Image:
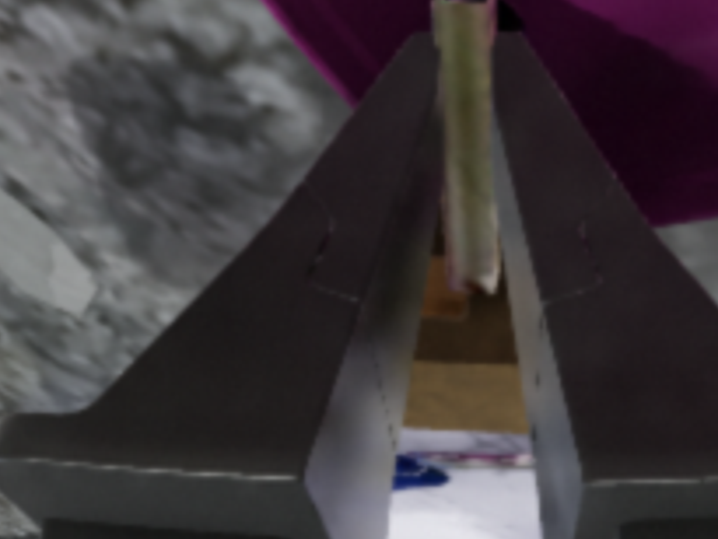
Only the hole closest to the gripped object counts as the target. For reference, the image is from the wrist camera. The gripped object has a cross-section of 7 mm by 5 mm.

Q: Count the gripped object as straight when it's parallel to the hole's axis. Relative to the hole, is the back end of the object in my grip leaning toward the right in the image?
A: Yes
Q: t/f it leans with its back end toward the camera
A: false
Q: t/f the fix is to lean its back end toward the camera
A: true
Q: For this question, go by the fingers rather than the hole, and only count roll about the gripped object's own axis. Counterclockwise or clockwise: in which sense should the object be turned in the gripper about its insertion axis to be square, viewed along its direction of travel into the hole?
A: Counterclockwise
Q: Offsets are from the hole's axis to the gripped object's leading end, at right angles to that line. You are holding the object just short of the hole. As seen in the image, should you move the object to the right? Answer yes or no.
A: No
